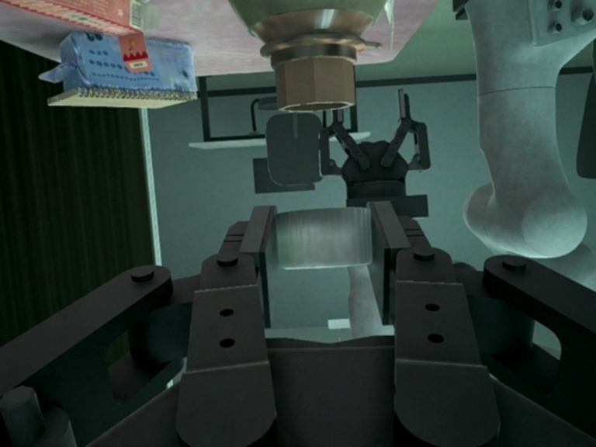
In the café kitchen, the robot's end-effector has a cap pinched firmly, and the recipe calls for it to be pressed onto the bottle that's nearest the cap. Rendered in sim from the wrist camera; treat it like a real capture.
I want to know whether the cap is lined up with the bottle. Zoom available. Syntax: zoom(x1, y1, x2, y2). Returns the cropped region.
zoom(180, 50, 420, 290)
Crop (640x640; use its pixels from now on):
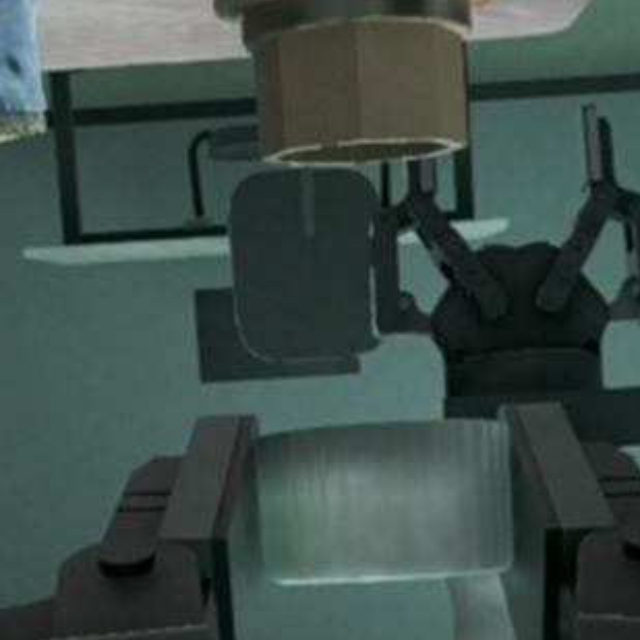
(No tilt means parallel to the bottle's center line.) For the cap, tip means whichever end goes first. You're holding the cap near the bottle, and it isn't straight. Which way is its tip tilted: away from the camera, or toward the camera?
away
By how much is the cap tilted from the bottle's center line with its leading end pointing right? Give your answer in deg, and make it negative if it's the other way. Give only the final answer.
0
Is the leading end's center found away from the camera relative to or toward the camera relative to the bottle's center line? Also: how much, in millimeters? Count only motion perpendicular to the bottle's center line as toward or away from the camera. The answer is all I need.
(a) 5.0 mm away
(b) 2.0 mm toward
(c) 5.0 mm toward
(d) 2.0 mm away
c
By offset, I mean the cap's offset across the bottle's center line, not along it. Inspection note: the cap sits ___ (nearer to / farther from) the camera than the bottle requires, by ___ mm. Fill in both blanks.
Nearer to, 5.0 mm
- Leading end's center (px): x=381, y=432
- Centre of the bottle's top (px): x=364, y=153
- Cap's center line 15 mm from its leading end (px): x=389, y=564
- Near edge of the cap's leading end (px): x=381, y=421
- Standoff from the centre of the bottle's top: 31.7 mm
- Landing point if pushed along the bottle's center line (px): x=365, y=148
